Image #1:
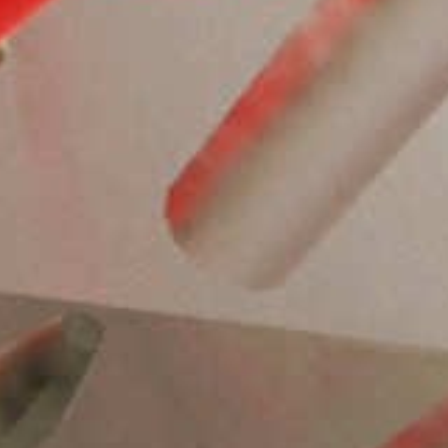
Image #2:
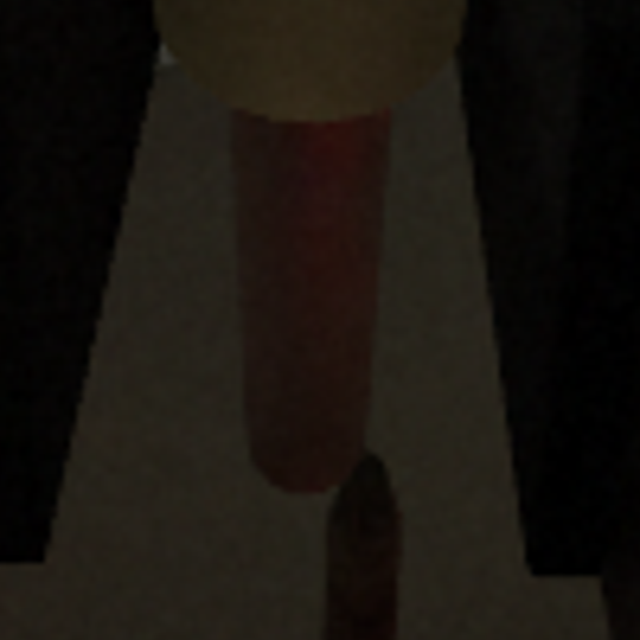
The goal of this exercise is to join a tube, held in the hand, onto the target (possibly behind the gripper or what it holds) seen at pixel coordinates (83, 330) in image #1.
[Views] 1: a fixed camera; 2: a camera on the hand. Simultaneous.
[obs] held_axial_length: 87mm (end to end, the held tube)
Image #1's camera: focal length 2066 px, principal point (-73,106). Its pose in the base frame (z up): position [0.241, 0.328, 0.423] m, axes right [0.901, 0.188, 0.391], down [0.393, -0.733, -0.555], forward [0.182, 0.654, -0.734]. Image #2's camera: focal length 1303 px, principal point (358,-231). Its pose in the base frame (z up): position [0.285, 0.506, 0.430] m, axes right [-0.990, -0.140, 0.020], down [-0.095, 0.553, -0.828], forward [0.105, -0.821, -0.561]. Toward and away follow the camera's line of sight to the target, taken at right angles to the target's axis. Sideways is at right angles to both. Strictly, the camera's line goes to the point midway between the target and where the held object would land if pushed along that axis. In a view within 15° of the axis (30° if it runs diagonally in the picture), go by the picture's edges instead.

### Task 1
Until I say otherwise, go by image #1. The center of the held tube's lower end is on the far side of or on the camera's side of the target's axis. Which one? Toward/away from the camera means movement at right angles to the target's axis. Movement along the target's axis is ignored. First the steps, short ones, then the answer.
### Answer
Image #1: lower end at (230,230), target at (83,330)
Image #2: lower end at (306,430), target at (366,469)
Let g be the gap along the axis, d the offset away from image #1's camera, and s the offset to the right in image #1
s ≈ 3.1 mm
In image #1 it looks 14.2 mm out along the axis: 0.65 g + 0.76 d - 0.01 s = 14.2
In image #2 it looks 3.0 mm out along the axis: 0.46 g - 0.75 d + 0.48 s = 3.0
Solving: g = 14.1 mm, d = 6.6 mm
Final answer: far side
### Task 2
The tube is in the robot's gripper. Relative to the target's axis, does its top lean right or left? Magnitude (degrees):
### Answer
left, 4°
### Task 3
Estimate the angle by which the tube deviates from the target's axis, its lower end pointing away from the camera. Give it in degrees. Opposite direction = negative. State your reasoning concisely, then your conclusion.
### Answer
If it were straight, the tube would be seen about 45° from end-on
It's seen about 49° from end-on
Its top leans 49 - 45 = 4° away from the camera, so its lower end points towards the camera
Final answer: -4
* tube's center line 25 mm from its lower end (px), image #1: (395,31)
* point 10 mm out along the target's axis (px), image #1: (138,272)
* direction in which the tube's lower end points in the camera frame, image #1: [-0.38, 0.63, 0.68]
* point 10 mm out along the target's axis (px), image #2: (369,418)
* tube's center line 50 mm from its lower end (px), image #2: (310,130)
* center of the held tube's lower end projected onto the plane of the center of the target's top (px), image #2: (307,503)
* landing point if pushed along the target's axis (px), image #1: (149,313)
